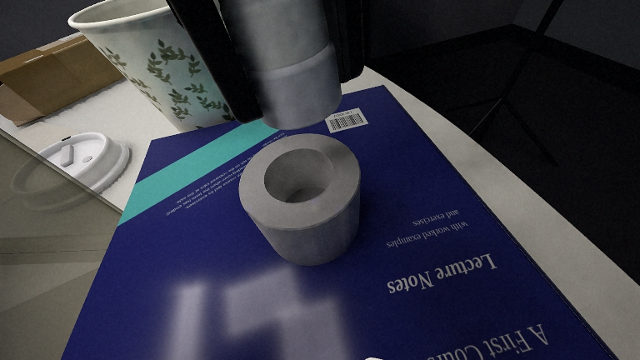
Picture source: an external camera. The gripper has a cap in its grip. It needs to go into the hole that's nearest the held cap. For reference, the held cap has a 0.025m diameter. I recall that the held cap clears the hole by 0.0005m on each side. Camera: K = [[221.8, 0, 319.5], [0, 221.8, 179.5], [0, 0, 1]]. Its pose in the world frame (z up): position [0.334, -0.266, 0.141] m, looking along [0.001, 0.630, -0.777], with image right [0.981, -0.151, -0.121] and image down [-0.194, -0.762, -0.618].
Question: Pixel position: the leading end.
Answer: (300, 104)
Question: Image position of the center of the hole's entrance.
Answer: (298, 173)
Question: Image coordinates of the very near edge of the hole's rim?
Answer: (304, 201)
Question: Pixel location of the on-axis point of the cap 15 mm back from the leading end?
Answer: (284, 50)
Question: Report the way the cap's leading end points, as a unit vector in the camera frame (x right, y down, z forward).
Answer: [0.20, 0.64, 0.74]
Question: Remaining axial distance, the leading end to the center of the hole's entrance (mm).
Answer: 25 mm
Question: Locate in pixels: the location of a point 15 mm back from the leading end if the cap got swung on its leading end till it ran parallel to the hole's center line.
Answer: (288, 50)
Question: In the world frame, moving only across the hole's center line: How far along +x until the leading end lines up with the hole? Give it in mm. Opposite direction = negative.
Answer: -6
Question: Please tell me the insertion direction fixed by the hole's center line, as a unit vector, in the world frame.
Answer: [0.00, 0.00, -1.00]
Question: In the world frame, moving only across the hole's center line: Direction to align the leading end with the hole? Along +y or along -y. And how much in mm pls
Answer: -y, 5 mm
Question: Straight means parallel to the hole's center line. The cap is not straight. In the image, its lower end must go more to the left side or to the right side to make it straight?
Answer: left
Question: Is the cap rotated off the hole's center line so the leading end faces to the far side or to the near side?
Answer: Near side
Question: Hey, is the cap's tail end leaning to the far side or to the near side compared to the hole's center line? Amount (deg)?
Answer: Far side, 3°
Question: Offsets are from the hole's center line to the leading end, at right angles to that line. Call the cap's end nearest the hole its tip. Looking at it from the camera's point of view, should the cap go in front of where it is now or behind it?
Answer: front
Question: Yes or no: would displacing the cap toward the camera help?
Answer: Yes
